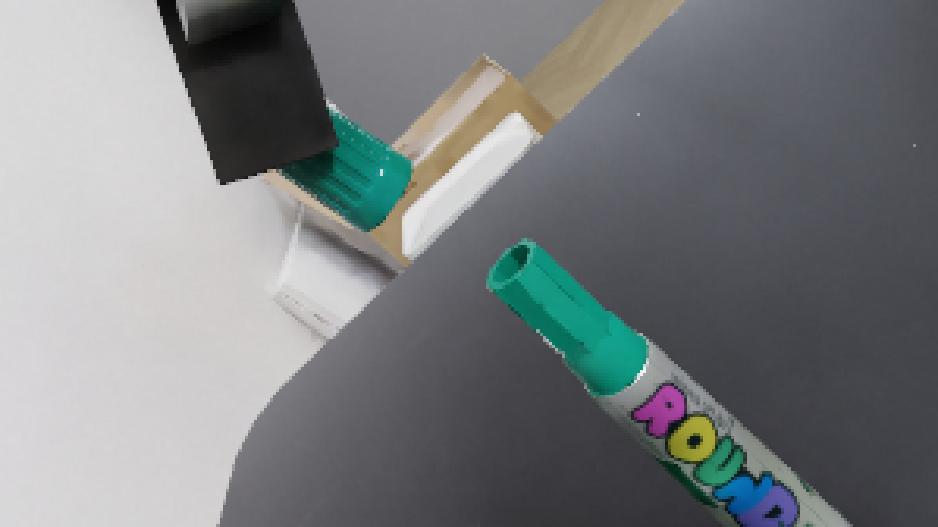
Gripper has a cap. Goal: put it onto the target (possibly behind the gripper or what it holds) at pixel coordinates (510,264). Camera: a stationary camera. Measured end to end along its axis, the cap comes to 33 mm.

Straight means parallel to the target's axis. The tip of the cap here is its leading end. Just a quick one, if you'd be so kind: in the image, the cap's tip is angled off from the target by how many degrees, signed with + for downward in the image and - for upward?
-8°
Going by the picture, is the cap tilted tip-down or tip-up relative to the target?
tip-up
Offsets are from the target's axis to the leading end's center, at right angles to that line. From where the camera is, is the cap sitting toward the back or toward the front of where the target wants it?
back
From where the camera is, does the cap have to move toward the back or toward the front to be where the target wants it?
front
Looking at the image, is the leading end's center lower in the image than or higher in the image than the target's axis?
Lower
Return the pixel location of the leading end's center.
(387, 196)
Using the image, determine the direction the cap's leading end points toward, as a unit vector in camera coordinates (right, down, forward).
[0.80, 0.56, 0.22]
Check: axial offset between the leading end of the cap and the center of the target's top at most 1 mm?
No
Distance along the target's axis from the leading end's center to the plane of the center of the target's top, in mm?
26 mm
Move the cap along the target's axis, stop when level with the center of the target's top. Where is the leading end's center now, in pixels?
(478, 281)
